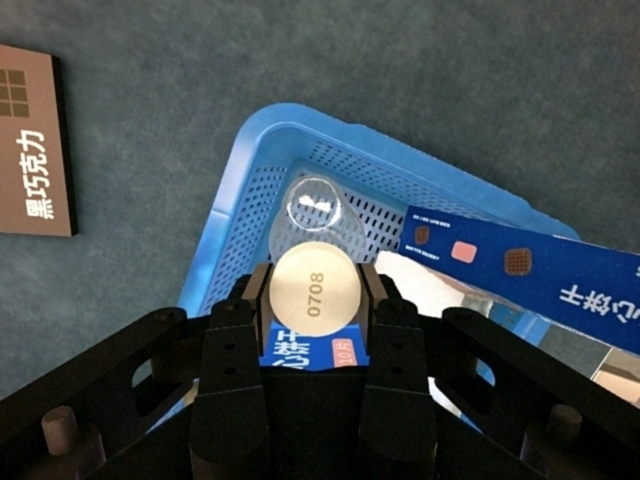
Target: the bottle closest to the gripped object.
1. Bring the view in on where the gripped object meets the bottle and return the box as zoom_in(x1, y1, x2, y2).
zoom_in(250, 200, 400, 350)
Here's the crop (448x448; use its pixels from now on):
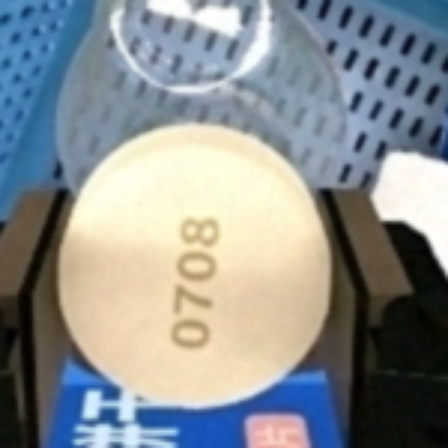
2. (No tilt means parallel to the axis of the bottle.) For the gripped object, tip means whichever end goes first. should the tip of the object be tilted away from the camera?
no
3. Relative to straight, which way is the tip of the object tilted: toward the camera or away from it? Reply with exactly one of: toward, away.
away
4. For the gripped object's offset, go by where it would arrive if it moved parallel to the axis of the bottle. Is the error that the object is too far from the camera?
No
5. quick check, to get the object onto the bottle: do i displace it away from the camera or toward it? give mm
away from the camera, 2.9 mm
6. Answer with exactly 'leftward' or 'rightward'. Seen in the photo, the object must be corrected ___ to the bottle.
rightward
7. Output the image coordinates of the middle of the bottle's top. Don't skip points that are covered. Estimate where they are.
(206, 187)
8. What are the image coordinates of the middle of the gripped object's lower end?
(194, 243)
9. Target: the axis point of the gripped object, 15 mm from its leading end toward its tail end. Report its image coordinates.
(195, 279)
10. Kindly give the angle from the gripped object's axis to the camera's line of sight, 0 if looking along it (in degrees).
18°
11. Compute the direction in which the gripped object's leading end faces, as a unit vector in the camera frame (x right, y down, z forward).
[-0.02, -0.20, 0.98]
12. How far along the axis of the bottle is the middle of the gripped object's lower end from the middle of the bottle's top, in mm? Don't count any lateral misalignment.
32.4 mm
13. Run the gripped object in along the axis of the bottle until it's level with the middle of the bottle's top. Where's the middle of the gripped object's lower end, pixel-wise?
(192, 172)
